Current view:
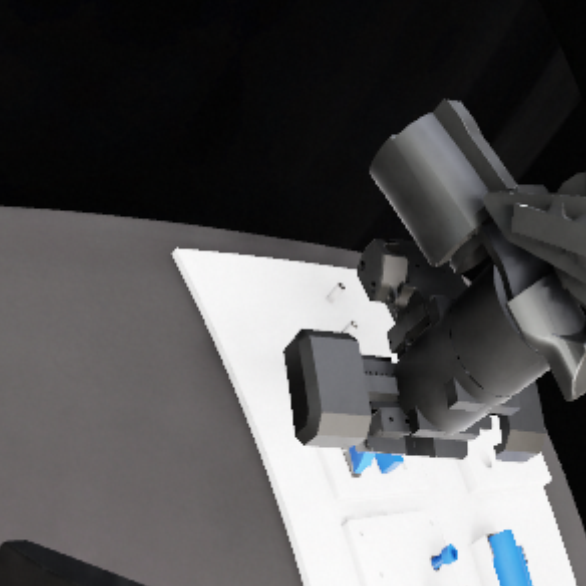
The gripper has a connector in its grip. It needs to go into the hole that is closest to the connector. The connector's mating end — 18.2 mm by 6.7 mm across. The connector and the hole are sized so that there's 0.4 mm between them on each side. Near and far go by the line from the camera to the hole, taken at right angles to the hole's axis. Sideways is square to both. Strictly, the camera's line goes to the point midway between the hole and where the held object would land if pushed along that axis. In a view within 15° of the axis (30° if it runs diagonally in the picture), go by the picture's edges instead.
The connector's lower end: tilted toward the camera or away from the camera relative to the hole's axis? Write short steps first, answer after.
If it were straight, the connector would be seen about 55° from end-on
It's seen about 43° from end-on
Its tail end leans 55 - 43 = 12° toward the camera, so its lower end points away from the camera
Final answer: Away
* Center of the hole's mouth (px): [350, 461]
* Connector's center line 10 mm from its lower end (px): [361, 452]
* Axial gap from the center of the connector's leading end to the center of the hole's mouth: 5.2 mm
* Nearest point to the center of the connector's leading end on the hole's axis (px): [355, 457]
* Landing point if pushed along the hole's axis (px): [351, 464]
